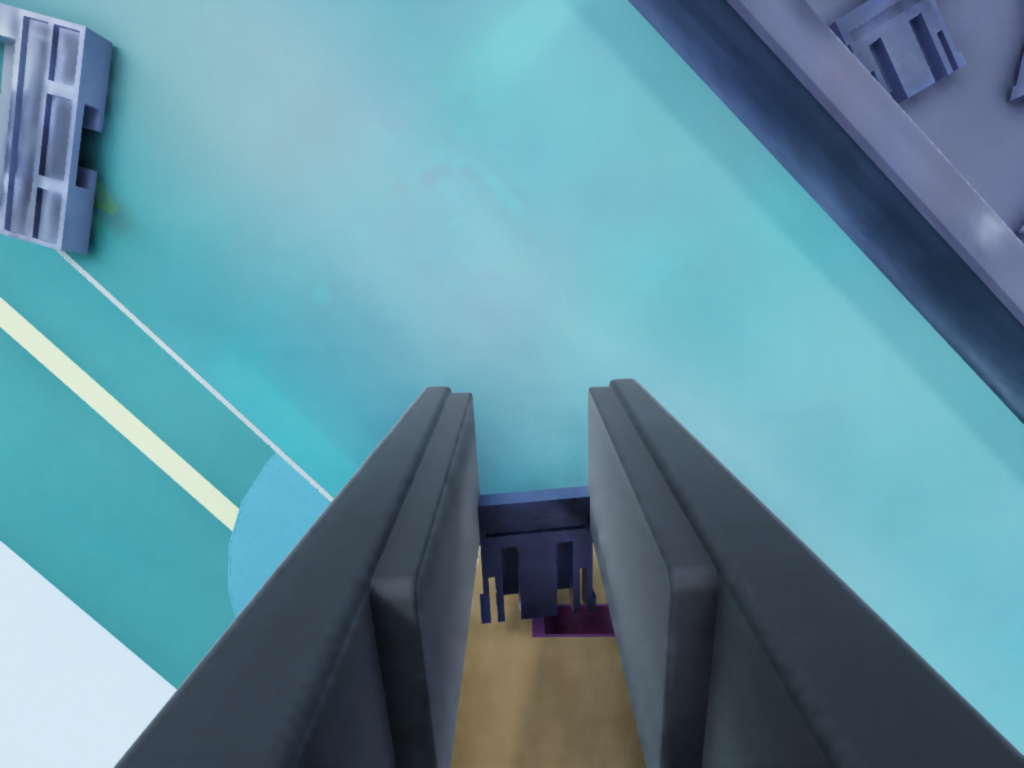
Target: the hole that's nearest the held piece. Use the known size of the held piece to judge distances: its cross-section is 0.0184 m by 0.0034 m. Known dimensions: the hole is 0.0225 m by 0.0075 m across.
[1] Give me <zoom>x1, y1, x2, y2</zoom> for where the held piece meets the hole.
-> <zoom>270, 178, 860, 768</zoom>
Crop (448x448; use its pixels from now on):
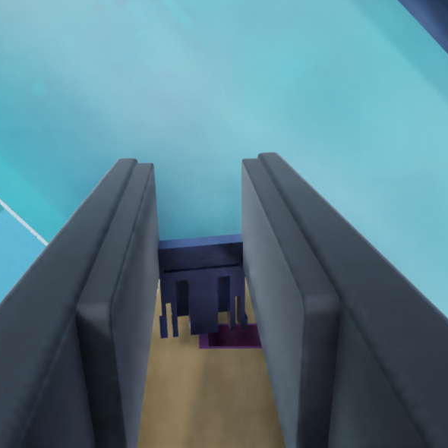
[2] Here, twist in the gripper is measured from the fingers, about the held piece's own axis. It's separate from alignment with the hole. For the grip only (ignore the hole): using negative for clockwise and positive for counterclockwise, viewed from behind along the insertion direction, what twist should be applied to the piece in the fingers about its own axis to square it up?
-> -6.8°
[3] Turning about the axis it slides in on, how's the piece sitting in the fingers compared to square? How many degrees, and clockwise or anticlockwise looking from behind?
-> 6.8 degrees anticlockwise
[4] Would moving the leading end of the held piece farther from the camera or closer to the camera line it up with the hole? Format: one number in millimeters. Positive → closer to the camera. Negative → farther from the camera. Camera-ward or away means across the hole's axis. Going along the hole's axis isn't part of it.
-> -4.4
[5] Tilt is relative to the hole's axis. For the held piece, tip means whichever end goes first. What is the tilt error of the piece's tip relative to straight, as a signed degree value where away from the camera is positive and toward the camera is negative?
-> +6.7°
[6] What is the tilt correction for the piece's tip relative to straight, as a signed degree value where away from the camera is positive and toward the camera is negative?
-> -6.7°
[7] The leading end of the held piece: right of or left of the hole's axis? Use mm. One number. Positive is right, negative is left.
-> -12.0
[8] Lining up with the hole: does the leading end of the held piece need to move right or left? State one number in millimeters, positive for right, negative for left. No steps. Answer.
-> 12.0
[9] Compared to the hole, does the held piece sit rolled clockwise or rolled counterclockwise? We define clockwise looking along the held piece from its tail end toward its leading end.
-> counterclockwise
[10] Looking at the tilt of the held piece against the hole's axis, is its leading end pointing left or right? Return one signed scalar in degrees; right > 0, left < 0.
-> -0.4
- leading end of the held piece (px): (203, 328)
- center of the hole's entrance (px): (258, 335)
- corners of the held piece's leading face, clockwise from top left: (160, 326), (243, 318), (247, 329), (160, 338)
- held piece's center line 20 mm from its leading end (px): (200, 244)
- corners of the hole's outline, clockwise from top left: (207, 325), (304, 324), (314, 345), (208, 346)
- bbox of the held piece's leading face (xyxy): [160, 318, 247, 338]
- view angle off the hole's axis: 55.5 deg
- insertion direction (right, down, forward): [0.03, 0.99, 0.15]
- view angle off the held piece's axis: 49.4 deg
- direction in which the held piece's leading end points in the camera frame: [0.04, 0.96, 0.27]
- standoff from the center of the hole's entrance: 4.1 mm
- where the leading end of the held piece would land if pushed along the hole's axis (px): (203, 345)
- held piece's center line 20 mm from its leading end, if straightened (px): (200, 238)
